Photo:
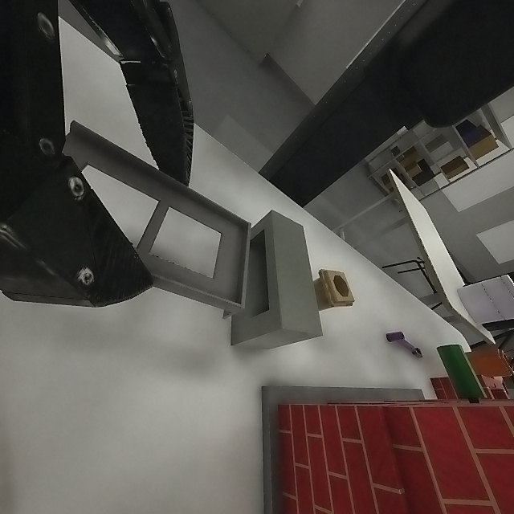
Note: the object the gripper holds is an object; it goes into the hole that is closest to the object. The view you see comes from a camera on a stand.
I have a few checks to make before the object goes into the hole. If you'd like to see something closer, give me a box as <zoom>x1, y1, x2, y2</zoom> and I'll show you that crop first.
<zoom>50, 120, 360, 430</zoom>
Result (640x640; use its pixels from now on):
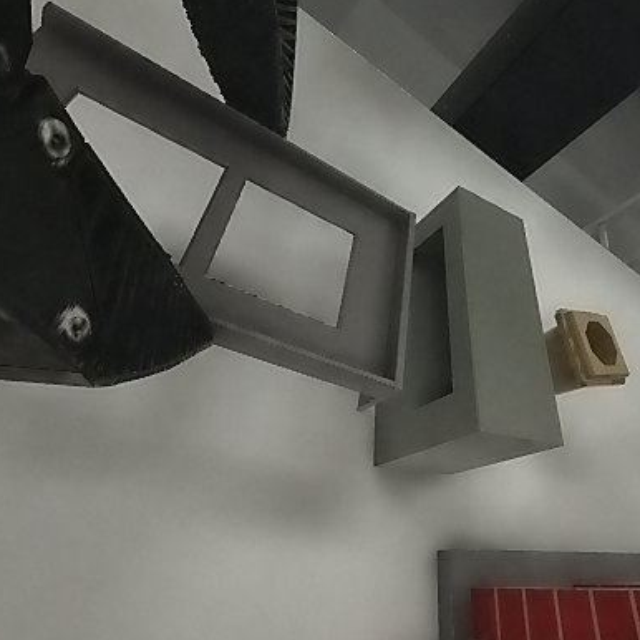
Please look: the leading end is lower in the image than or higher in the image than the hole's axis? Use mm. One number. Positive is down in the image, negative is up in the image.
1.7
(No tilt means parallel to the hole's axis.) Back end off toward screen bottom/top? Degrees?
Toward screen top, 6°
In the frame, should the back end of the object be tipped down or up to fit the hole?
down
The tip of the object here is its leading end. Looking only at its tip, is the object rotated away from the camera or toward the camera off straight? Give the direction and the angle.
Toward the camera, 3°
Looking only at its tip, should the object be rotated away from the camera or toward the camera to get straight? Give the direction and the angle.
Away from the camera, 3°
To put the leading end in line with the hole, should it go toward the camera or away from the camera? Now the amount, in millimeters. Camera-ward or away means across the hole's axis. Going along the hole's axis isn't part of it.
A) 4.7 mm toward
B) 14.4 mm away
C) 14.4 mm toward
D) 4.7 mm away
B
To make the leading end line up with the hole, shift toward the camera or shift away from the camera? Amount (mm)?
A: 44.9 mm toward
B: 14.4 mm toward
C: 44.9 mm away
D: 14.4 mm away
D
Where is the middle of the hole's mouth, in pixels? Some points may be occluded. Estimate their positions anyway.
(428, 312)
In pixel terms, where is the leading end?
(391, 304)
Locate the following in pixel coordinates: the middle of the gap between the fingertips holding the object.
(251, 265)
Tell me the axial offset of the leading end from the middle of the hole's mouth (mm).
26.2
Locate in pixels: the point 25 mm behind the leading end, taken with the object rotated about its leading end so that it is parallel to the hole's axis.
(332, 284)
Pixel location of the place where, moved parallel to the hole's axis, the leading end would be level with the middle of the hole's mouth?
(444, 321)
